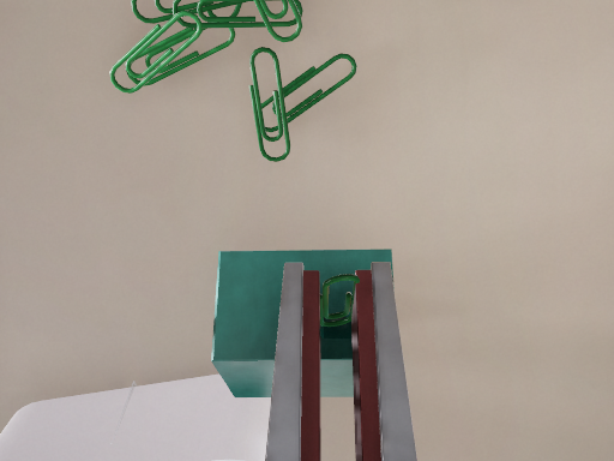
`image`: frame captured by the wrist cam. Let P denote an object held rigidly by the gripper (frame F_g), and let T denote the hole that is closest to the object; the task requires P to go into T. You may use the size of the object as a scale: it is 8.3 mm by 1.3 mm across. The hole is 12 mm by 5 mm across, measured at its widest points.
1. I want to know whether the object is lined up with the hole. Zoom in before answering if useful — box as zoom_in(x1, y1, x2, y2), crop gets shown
zoom_in(270, 250, 390, 370)
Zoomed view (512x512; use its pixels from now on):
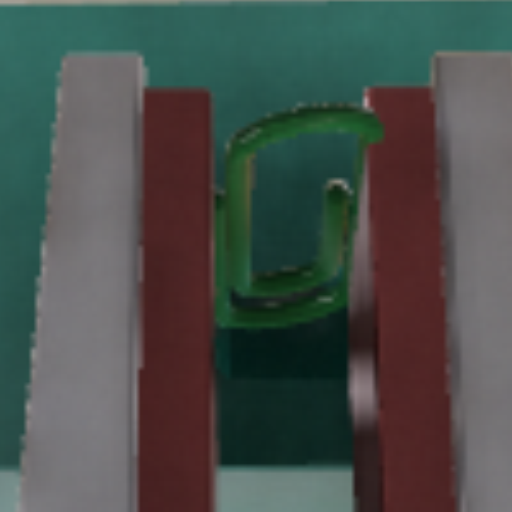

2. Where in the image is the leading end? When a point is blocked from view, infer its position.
[283, 317]

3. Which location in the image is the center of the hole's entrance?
[323, 331]

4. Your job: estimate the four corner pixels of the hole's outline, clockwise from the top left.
[209, 287], [435, 284], [439, 376], [209, 378]

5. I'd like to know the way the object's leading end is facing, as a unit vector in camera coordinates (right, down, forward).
[0.03, 0.41, 0.91]

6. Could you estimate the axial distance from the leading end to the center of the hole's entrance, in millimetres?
2 mm

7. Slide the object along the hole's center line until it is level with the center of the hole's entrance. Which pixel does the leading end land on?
[283, 331]

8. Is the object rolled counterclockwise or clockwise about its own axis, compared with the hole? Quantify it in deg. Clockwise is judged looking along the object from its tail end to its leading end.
Counterclockwise, 10°

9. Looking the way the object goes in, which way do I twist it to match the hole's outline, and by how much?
Clockwise, 10°

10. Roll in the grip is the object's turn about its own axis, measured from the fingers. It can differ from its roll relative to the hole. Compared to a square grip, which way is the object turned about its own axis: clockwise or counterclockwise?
Counterclockwise

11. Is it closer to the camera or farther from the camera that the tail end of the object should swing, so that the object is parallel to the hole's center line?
Farther

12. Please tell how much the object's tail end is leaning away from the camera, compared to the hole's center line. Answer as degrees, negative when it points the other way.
-2
